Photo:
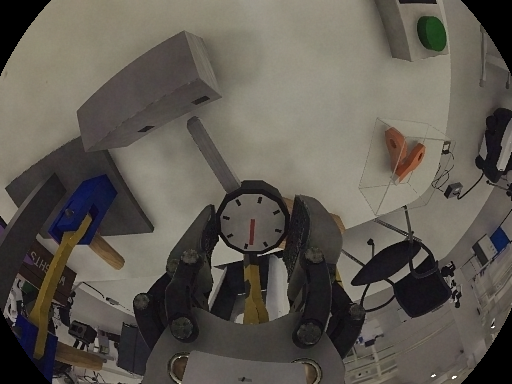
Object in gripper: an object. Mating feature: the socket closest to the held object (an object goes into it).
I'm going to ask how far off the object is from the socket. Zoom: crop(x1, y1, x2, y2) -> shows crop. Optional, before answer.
crop(130, 80, 230, 180)
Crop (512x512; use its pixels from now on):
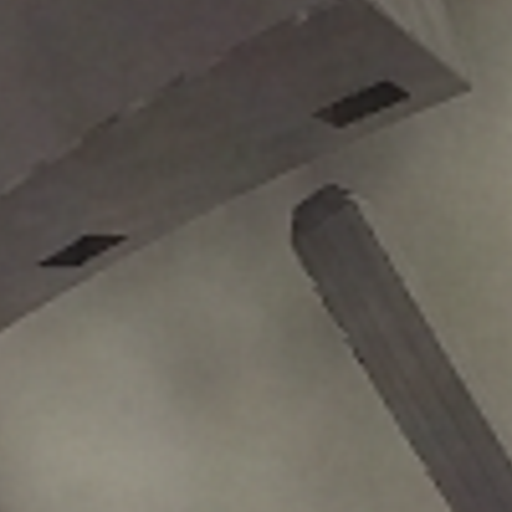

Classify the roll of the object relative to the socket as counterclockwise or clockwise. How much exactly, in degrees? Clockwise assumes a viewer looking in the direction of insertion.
Hard to tell from this view: probably between 15° clockwise and 16° counterclockwise. I'd look again from closer, or from another side.

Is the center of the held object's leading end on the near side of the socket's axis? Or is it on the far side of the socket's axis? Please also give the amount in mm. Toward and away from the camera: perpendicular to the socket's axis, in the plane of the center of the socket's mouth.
Far side, 2.9 mm

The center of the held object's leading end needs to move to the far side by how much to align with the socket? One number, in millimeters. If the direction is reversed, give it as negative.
-2.9

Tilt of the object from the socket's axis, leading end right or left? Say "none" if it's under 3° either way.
Left

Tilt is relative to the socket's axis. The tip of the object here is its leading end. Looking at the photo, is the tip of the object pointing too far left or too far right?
It's pointing too far left.

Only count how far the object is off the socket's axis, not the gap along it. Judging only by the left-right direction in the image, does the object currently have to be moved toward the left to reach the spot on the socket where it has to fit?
No

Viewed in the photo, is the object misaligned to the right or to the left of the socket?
Left
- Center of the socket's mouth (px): (361, 105)
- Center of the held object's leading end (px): (316, 197)
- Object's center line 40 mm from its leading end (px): (492, 485)
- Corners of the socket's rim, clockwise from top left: (309, 115), (386, 79), (412, 96), (339, 128)
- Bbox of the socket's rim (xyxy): [309, 79, 412, 128]
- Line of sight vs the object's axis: 76°
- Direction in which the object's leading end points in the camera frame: [-0.50, -0.83, -0.25]
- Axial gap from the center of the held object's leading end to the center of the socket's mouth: 8.0 mm
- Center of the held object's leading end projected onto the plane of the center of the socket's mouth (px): (296, 136)
